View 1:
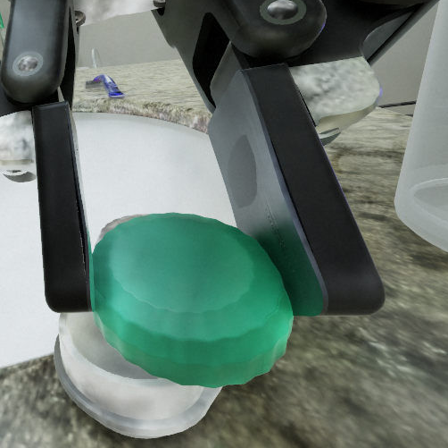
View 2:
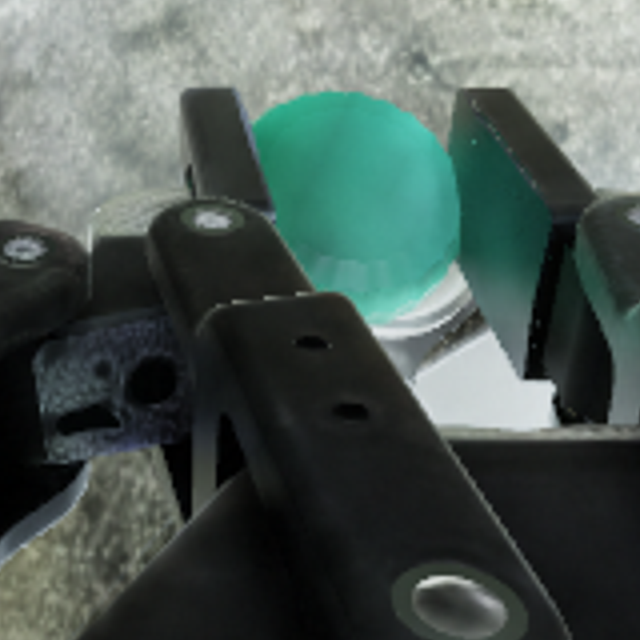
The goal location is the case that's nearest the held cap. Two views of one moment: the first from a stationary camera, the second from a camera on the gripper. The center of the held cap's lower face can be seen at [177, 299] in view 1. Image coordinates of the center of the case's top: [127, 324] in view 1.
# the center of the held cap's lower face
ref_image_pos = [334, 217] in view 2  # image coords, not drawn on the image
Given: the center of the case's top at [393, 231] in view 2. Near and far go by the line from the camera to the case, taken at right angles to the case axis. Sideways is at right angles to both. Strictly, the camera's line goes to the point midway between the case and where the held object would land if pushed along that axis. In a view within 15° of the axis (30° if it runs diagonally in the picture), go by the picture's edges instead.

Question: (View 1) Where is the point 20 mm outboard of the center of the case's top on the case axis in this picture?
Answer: [125, 234]

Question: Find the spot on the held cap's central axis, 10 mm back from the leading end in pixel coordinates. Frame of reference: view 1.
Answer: [175, 259]

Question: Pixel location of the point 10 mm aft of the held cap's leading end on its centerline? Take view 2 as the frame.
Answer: [349, 183]

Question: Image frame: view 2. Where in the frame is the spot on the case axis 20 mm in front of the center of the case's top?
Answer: [417, 193]

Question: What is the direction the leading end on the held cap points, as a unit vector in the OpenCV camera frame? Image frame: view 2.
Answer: [-0.04, 0.48, 0.88]

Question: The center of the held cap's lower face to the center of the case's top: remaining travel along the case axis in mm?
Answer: 6.9 mm

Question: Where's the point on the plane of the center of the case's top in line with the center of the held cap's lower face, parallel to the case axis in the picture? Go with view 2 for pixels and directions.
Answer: [329, 230]

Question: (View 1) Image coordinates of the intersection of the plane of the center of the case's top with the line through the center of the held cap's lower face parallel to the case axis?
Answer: [176, 329]

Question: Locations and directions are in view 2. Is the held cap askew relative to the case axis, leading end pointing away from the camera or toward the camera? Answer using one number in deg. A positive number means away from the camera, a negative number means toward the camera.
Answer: -13

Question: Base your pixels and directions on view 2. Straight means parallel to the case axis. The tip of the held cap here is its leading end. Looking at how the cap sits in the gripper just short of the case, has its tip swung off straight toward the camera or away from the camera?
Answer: Its tip has swung 13° toward the camera.
